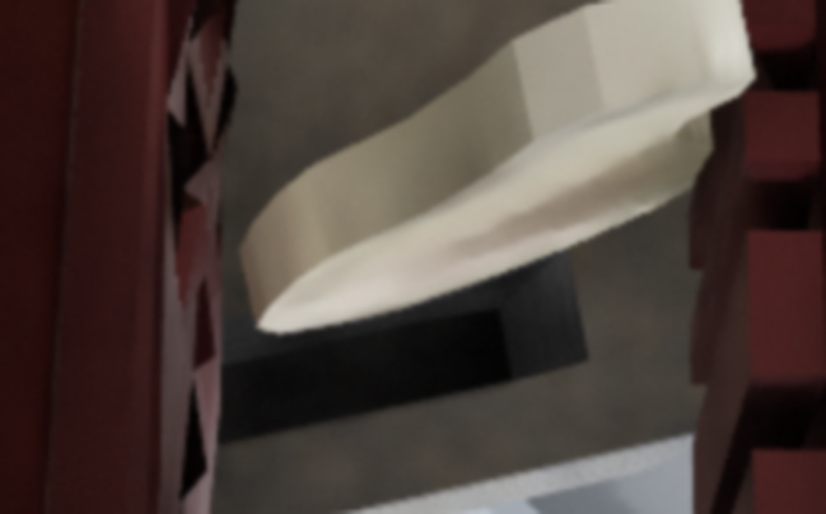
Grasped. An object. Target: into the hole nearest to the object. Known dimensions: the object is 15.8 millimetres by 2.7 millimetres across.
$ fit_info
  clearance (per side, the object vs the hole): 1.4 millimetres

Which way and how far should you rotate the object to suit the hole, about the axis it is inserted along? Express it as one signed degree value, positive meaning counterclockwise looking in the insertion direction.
-6°
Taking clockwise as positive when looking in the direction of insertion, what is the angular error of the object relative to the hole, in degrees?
-6°
